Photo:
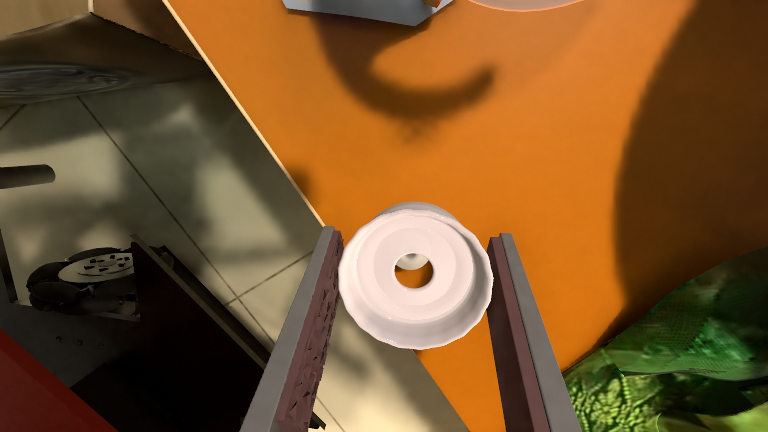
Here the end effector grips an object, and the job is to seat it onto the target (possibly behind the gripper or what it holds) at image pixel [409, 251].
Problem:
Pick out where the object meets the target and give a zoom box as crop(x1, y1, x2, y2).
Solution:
crop(330, 120, 510, 300)
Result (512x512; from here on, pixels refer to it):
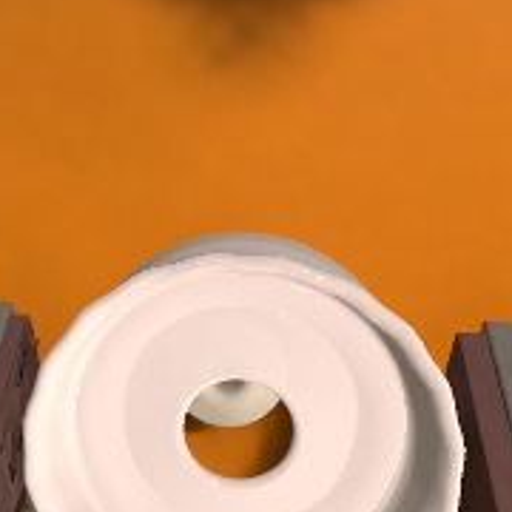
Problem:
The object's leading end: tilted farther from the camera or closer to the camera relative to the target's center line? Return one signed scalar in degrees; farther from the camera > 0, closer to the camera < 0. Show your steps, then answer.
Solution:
Leading end at [239, 384]
20 mm back along its center line: [236, 455]
If it were straight, that would be at [239, 453]
The difference has a component of 1.9 px farther from the camera
At about 8.28 px/mm, that's 1.9 / 8.28 = 0.2 mm
Its rear end leans asin(0.2 / 20) = 1° that way, so its leading end points closer to the camera
Final answer: -1
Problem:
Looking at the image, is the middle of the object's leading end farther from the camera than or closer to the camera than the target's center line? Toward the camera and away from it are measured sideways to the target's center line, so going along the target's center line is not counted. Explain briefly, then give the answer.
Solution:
Leading end at [239, 384], target at [227, 375]
Gap along the axis ≈ 7.8 mm
Pushed straight on, it lands at [239, 363]
Its miss has a component of 12.2 px closer to the camera
Scale that way ≈ 6.62 px/mm
Offset = 12.2 / 6.62 = 1.8 mm
Final answer: closer
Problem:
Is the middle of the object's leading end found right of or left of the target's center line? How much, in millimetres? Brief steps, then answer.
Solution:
Leading end at [239, 384], target at [227, 375]
Gap along the axis ≈ 7.8 mm
Pushed straight on, it lands at [239, 363]
Its miss has a component of 12.0 px right
Scale that way ≈ 7.08 px/mm
Offset = 12.0 / 7.08 = 1.7 mm
Final answer: right, 1.7 mm
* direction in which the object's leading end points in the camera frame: [0.11, -0.27, 0.96]
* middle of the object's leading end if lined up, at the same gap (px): [226, 396]
